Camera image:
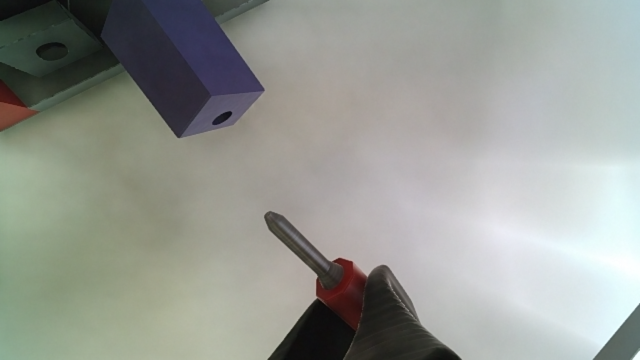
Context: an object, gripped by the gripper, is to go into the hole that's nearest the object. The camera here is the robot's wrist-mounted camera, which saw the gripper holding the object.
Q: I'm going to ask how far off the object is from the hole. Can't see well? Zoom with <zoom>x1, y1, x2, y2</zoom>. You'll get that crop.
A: <zoom>100, 90, 360, 350</zoom>
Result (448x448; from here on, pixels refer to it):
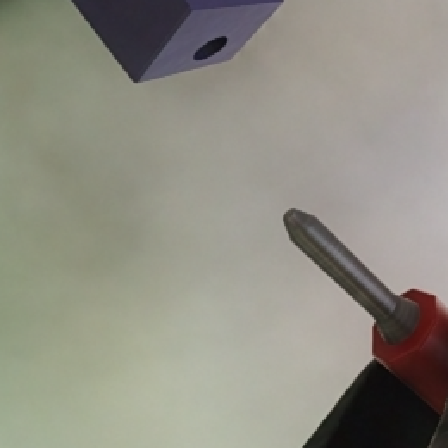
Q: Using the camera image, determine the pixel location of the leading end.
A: (287, 213)
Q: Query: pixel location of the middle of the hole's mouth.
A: (210, 48)
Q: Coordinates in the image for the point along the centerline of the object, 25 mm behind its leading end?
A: (376, 298)
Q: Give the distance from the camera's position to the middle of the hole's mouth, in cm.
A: 8.5 cm
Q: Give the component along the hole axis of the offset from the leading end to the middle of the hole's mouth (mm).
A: 32 mm
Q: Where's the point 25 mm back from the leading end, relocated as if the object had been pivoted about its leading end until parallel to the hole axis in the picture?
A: (372, 326)
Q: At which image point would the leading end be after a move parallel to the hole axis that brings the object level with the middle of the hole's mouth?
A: (173, 61)
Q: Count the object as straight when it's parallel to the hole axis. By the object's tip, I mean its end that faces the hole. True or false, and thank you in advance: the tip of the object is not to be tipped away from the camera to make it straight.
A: False
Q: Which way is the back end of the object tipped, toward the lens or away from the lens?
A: Away from the lens
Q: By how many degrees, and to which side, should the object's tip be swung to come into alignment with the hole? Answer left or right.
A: 8.1 degrees, right
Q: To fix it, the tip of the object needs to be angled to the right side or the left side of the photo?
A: It needs to be angled to the right side.
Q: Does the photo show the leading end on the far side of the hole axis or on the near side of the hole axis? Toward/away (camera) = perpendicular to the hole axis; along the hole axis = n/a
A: near side
